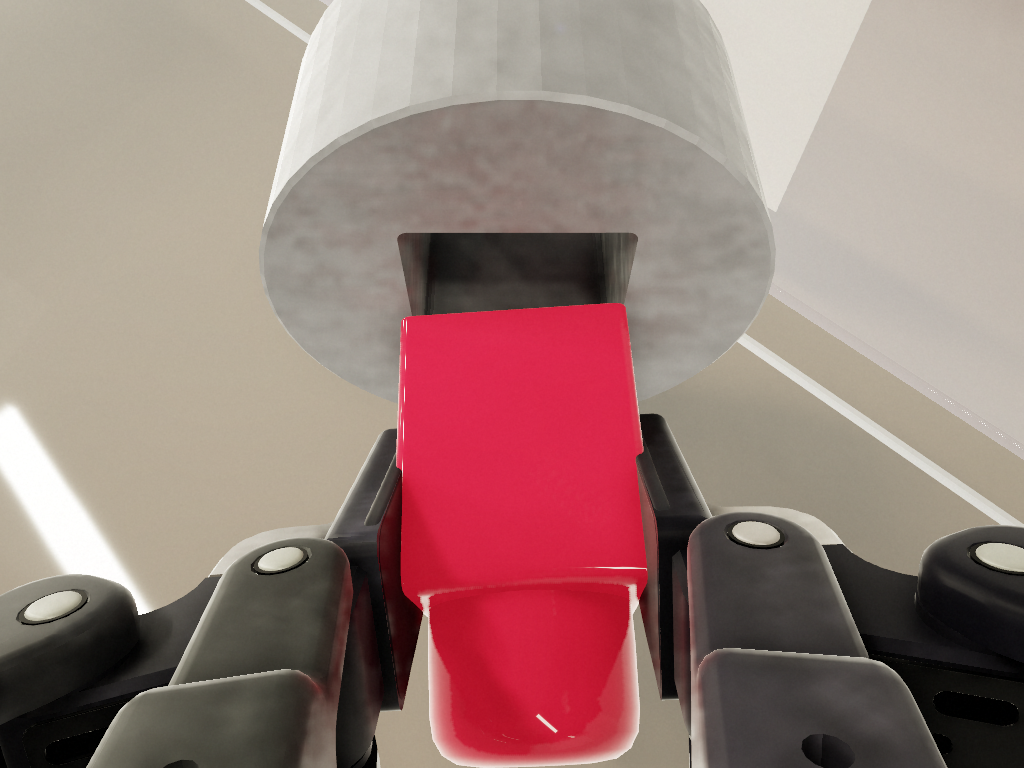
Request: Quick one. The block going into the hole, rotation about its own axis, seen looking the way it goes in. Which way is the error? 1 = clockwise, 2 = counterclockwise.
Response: 2
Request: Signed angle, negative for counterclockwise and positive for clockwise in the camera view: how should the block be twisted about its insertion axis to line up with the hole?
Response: 4°
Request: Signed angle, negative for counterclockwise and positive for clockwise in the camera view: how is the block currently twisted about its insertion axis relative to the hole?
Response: -4°
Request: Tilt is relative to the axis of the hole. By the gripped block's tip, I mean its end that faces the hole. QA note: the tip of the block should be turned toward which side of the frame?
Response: Right
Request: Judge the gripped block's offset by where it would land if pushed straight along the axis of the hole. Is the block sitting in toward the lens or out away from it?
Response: out
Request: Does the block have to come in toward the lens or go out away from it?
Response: in
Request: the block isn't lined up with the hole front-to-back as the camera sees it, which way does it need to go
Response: forward, toward the camera
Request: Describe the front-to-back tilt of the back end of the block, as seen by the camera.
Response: Leaning away from the camera
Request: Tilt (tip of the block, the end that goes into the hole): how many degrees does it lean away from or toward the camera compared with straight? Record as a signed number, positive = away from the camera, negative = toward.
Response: -5°
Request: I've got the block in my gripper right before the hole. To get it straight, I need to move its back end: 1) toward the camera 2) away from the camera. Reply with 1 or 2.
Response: 1
